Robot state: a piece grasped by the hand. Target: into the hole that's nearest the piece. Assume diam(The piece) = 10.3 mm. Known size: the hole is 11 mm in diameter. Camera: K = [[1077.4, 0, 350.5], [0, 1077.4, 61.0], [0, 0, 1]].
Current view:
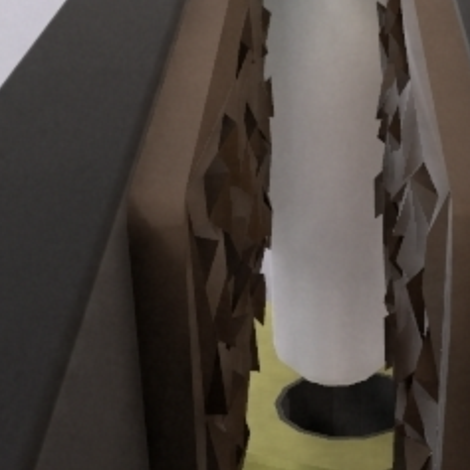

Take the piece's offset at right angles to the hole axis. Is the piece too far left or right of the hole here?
left

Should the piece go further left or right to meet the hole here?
right

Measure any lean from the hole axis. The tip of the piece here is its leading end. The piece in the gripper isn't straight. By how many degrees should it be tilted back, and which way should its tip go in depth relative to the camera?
7°, tip toward the camera

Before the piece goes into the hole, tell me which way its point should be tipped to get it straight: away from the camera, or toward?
Toward
